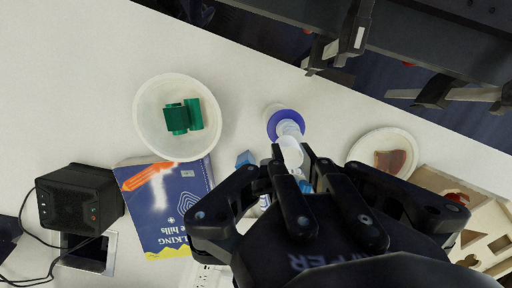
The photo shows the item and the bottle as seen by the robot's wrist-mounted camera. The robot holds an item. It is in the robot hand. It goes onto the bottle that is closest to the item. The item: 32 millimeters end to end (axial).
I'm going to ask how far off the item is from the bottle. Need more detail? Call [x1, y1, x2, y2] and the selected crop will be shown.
[250, 90, 350, 190]
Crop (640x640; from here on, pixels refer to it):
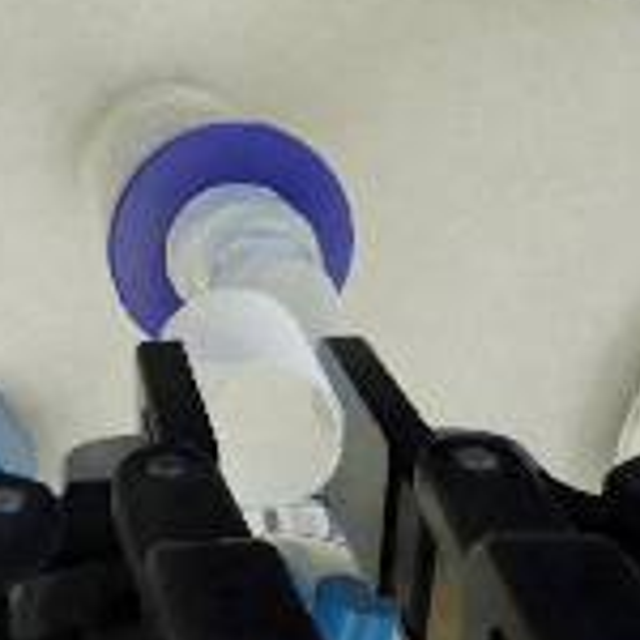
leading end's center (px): (229, 359)
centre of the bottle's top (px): (286, 310)
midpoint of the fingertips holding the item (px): (245, 393)
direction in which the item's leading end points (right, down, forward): [-0.02, -0.35, 0.94]
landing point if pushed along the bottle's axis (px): (227, 356)

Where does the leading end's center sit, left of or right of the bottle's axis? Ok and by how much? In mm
left, 9.2 mm

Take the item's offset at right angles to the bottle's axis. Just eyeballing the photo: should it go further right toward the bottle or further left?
It should go further right.

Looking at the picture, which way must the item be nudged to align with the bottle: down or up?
Up

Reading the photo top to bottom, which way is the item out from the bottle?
Toward the bottom
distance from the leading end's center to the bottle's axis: 12.0 mm
